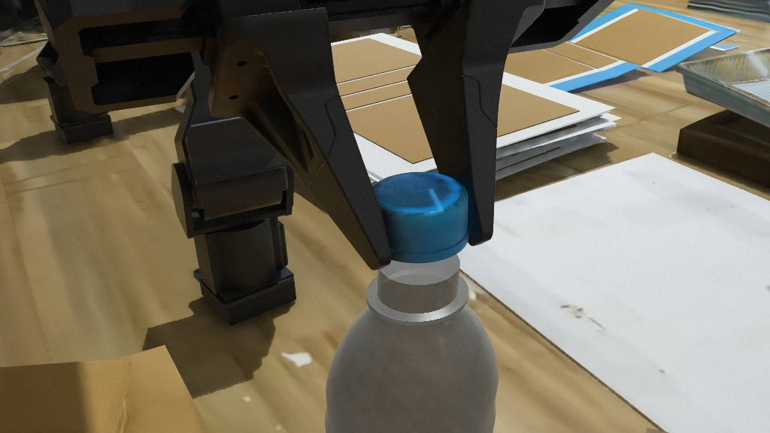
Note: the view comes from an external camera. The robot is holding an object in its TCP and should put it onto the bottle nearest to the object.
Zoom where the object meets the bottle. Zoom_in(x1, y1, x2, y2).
zoom_in(340, 160, 480, 300)
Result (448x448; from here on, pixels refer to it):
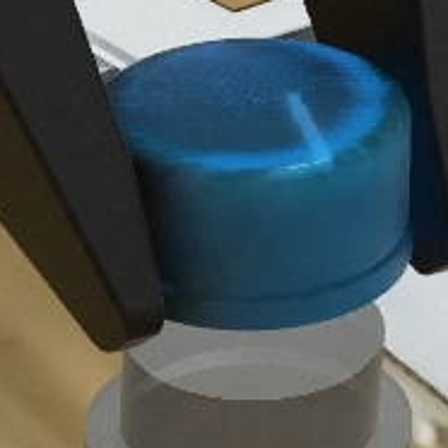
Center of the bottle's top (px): (254,327)
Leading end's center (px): (249,245)
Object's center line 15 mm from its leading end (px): (246,110)
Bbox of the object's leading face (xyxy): [88, 170, 411, 331]
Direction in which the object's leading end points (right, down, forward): [0.04, 0.88, 0.47]
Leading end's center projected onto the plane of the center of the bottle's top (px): (250,314)
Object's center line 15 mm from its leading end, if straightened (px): (247,110)

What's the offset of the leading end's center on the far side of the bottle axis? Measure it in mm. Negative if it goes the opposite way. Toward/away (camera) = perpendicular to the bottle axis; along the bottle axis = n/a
2.4

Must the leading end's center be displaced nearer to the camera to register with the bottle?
Yes

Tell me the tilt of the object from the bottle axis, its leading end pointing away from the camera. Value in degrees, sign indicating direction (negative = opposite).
0

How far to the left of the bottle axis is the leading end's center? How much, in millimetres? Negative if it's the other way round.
0.4

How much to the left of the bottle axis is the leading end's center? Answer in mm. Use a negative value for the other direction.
0.4
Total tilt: 0 deg
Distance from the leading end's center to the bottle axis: 2.4 mm
